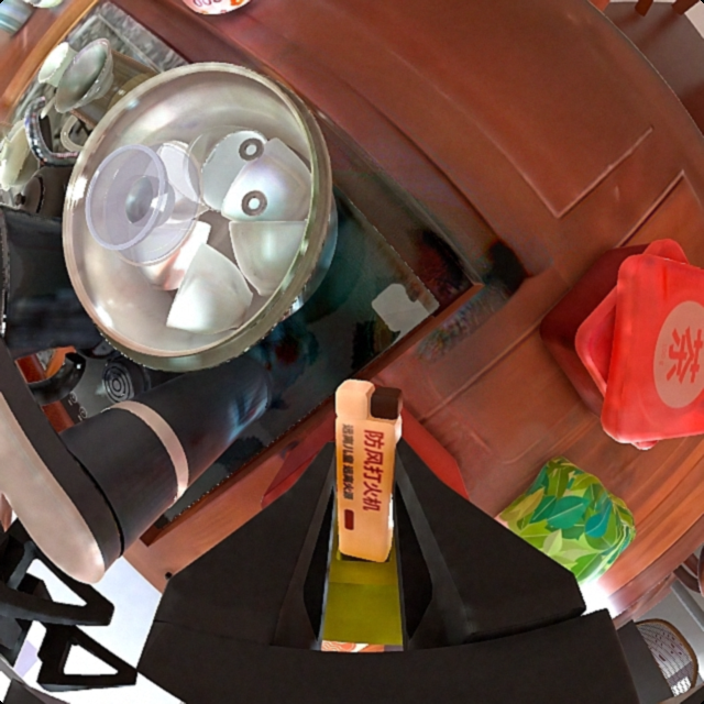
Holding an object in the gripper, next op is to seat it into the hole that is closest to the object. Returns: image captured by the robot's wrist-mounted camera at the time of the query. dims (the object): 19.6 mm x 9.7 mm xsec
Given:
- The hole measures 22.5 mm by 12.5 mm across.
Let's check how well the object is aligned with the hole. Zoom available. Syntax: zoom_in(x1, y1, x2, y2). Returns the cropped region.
zoom_in(280, 390, 500, 610)
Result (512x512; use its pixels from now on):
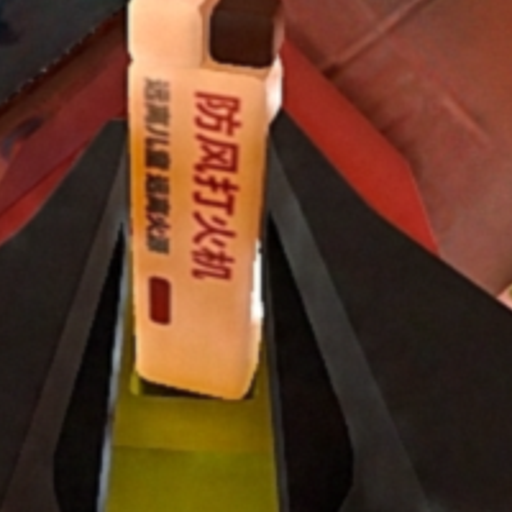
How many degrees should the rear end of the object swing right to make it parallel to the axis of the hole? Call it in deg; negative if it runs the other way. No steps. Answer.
-1
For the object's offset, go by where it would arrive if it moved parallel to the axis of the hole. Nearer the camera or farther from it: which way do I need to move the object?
Farther from it.
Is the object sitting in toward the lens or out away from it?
in
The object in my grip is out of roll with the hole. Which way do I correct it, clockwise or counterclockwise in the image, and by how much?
Counterclockwise, by 12°.
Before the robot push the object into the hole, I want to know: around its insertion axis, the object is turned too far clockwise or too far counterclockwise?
Too far clockwise
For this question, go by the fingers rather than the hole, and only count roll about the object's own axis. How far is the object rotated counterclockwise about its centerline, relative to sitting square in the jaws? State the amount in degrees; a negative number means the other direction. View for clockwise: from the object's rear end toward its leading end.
-17
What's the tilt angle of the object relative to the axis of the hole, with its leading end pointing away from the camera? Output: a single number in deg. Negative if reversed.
5
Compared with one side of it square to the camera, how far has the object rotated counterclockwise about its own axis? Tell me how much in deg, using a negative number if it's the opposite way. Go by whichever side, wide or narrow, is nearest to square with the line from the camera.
-15
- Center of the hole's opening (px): [195, 374]
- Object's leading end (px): [196, 374]
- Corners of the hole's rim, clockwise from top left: [137, 348], [259, 354], [258, 400], [127, 394]
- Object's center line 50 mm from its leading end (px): [204, 138]
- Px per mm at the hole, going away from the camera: 3.7
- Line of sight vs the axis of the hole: 46 degrees
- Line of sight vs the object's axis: 41 degrees
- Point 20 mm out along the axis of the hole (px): [195, 290]
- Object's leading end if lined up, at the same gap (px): [195, 364]
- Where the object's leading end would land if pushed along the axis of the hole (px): [196, 384]
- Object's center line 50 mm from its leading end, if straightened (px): [196, 124]
